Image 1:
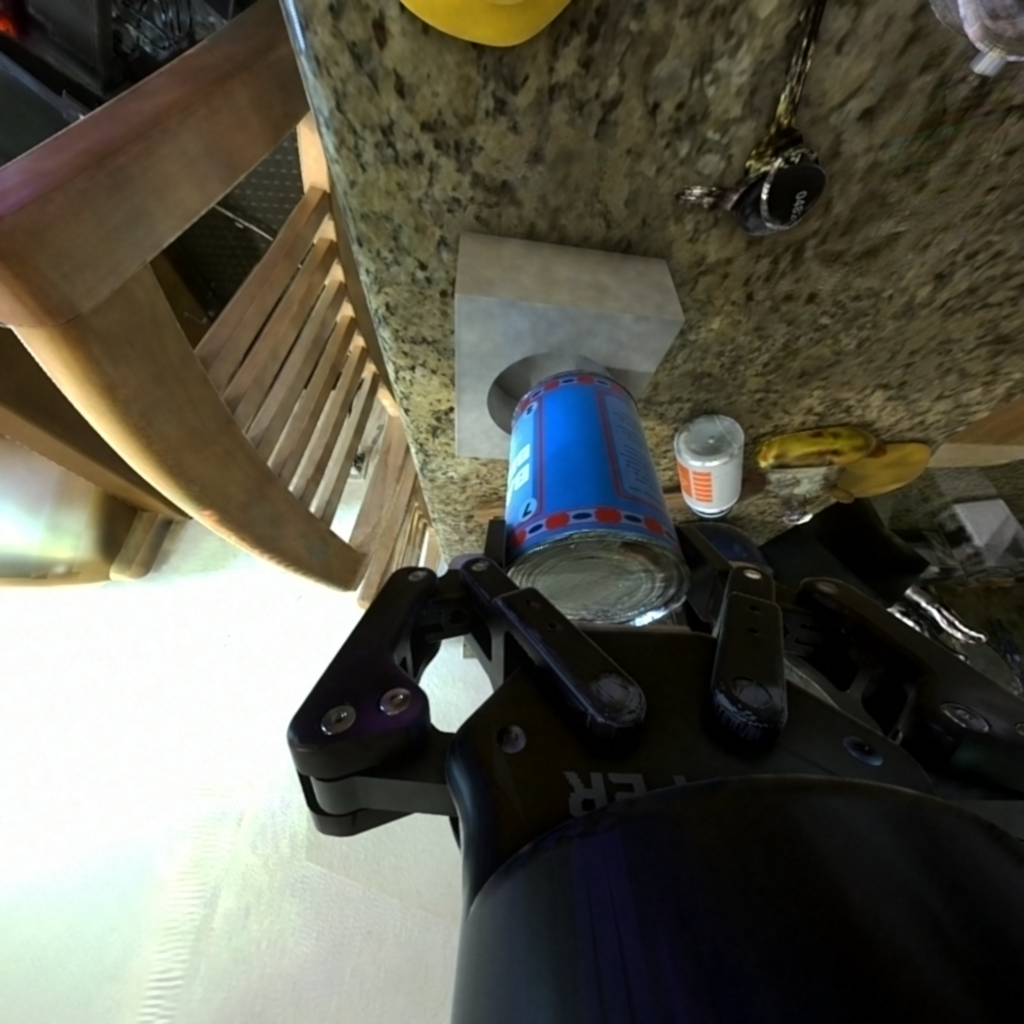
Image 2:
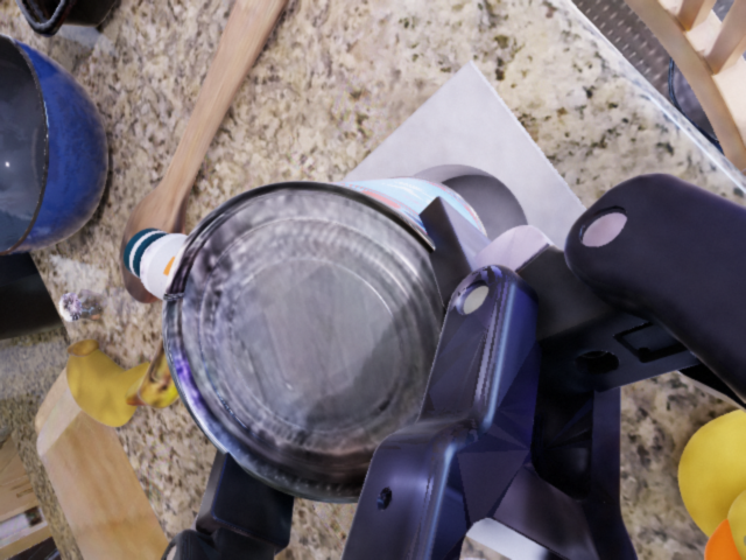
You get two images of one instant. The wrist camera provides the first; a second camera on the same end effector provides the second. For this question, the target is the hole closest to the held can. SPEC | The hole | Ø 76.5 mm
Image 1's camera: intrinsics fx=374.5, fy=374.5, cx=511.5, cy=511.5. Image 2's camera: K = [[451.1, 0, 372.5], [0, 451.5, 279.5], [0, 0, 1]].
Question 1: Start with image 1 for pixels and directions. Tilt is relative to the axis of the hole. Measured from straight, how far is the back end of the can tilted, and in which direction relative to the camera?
16°, toward the camera
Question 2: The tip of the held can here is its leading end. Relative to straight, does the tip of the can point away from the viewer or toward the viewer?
away
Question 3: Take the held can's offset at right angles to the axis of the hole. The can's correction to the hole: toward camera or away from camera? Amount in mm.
Toward camera, 7.0 mm.
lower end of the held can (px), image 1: [573, 429]
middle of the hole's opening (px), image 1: [550, 404]
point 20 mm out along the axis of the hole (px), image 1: [552, 430]
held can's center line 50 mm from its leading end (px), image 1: [580, 487]
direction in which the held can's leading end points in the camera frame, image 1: [0.05, -0.74, 0.67]
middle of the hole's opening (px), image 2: [445, 247]
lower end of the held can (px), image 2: [405, 260]
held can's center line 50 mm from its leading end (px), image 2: [377, 287]
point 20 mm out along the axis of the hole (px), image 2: [429, 247]
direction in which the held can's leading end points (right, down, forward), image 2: [0.26, -0.23, 0.94]
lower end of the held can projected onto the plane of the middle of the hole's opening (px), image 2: [418, 260]
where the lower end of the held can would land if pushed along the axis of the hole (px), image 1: [571, 409]
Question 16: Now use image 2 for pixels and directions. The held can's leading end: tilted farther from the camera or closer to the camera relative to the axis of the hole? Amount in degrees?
farther, 12°
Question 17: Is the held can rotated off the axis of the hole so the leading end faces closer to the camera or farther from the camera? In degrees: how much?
farther, 12°
